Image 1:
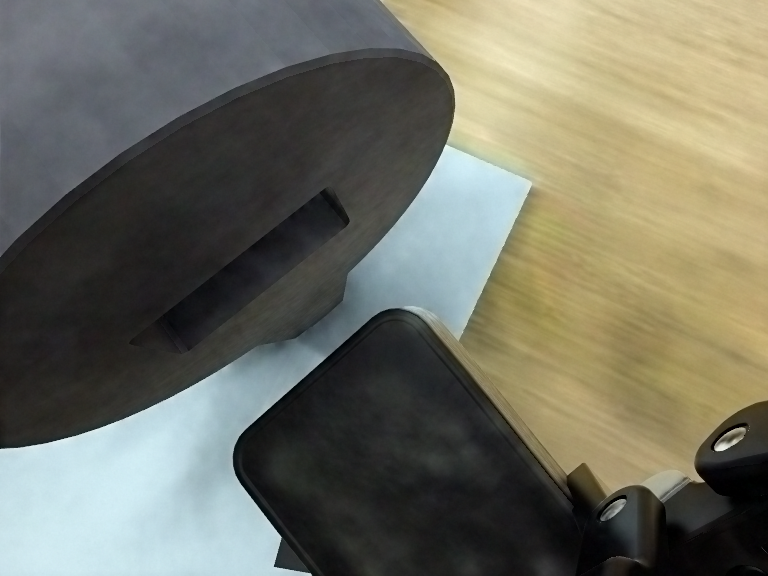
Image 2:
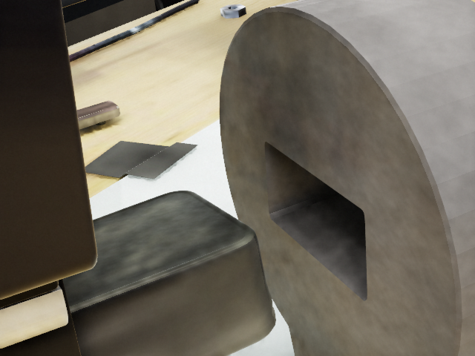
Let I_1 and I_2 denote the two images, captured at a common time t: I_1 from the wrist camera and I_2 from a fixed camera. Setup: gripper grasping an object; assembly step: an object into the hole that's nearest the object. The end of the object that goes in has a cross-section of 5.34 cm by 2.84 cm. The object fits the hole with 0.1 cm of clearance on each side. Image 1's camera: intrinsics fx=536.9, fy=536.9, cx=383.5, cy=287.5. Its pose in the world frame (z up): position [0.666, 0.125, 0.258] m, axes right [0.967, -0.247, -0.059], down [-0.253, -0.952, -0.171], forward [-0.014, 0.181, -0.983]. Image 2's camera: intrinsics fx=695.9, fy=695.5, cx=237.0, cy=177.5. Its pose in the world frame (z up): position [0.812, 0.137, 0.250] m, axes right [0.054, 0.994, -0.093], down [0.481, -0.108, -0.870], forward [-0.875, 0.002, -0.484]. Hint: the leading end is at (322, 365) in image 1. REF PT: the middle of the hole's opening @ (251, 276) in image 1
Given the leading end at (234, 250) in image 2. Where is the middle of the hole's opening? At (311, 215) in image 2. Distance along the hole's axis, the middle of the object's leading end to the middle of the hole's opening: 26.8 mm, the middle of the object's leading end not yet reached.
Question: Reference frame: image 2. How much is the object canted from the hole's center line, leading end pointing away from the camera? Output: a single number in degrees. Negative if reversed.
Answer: 0.6
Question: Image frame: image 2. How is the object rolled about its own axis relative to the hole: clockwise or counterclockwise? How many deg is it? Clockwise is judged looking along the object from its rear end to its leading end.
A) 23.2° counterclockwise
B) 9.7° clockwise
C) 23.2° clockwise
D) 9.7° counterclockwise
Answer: D
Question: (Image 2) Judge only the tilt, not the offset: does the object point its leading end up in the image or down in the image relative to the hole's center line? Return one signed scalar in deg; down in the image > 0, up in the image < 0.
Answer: -1.3
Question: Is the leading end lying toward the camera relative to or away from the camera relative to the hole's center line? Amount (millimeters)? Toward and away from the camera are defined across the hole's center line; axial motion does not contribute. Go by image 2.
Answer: 1 mm away
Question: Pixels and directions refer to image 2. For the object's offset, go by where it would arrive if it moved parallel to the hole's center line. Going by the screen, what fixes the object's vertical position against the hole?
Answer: Bring it higher
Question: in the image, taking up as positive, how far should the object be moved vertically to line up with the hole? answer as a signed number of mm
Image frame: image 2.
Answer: +2 mm
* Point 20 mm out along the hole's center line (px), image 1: (302, 342)
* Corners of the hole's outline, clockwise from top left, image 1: (122, 346), (333, 181), (350, 223), (184, 354)
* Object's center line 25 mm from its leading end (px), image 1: (392, 451)
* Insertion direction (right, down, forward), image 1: [-0.63, -0.76, 0.17]
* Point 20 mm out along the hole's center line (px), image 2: (253, 237)
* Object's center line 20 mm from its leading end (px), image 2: (171, 276)
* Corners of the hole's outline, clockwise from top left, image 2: (262, 139), (366, 212), (367, 303), (269, 217)
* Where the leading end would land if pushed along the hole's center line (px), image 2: (312, 221)
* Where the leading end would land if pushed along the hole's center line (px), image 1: (254, 277)
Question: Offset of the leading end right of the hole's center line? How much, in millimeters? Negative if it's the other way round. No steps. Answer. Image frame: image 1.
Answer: 1
